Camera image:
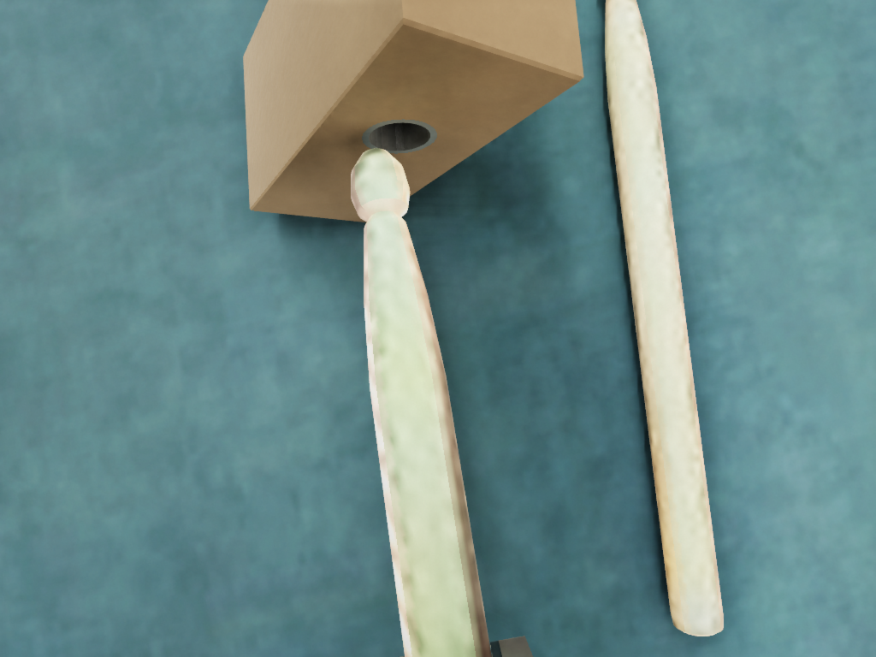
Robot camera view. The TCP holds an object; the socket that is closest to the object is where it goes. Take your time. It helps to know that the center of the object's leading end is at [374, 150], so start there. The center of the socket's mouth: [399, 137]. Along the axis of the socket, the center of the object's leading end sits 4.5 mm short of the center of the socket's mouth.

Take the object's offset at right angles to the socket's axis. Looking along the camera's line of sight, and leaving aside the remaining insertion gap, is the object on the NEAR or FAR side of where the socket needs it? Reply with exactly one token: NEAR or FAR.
NEAR
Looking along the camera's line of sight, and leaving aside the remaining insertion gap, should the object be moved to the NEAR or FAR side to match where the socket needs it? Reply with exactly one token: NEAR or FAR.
FAR
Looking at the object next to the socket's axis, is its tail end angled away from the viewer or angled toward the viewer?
toward
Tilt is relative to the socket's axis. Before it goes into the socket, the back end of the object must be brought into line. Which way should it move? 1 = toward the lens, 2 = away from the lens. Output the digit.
2
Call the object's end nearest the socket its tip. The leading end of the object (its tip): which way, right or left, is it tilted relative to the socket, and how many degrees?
Left, 4°
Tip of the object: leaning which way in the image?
Left
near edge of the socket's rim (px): [399, 122]
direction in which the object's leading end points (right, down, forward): [-0.16, -0.95, 0.27]
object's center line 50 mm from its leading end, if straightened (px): [388, 359]
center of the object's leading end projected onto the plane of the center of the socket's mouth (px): [372, 132]
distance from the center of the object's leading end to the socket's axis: 7.2 mm
